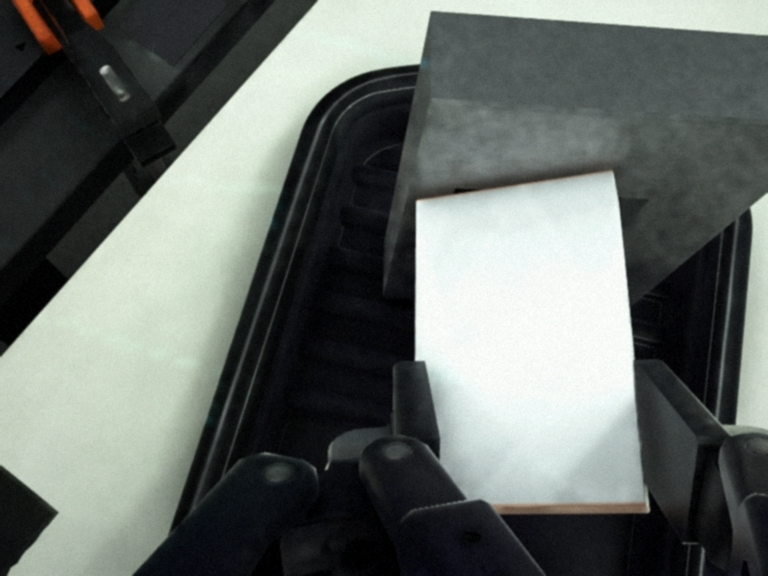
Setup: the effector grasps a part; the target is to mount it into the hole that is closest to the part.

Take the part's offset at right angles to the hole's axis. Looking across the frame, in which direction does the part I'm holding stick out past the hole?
To the left.

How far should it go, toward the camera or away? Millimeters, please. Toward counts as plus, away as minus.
-9 mm

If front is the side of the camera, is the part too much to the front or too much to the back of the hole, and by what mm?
Too much to the front, 9 mm.

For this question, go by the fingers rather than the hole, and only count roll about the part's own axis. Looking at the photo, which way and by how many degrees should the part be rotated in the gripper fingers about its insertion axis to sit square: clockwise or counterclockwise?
clockwise, 20°

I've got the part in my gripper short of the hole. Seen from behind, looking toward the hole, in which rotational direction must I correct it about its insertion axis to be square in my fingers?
Clockwise

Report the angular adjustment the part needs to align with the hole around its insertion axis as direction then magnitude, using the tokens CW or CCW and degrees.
CW 25
